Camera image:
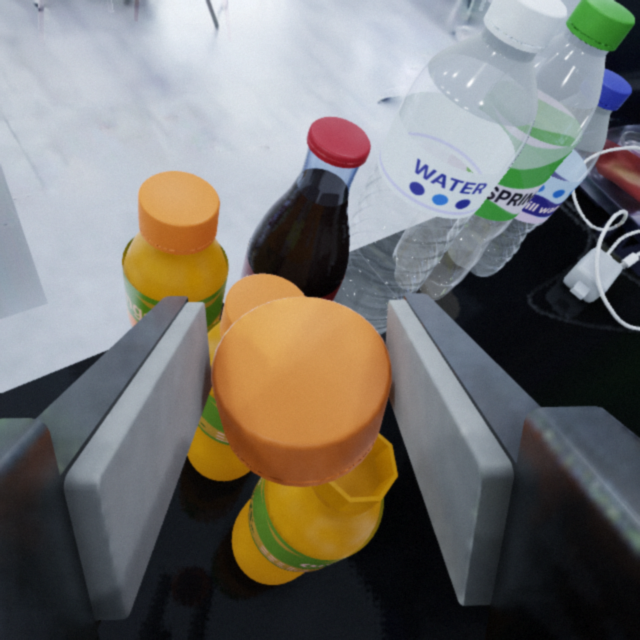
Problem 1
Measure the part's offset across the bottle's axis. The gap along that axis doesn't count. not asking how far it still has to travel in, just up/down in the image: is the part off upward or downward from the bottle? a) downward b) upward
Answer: a
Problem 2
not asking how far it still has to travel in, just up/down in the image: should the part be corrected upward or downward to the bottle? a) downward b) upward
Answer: b
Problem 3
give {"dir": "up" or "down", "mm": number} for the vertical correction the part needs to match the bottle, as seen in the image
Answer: {"dir": "up", "mm": 8.1}
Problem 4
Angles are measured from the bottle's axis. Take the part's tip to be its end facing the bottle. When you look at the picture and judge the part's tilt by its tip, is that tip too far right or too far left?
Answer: The tip is too far right.
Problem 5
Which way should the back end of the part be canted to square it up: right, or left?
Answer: It should be canted right.
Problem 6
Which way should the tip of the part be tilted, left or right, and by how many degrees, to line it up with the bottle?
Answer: Left, 14 degrees
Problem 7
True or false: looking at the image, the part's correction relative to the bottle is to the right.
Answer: True
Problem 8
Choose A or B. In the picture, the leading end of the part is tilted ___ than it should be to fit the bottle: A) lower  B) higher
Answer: A
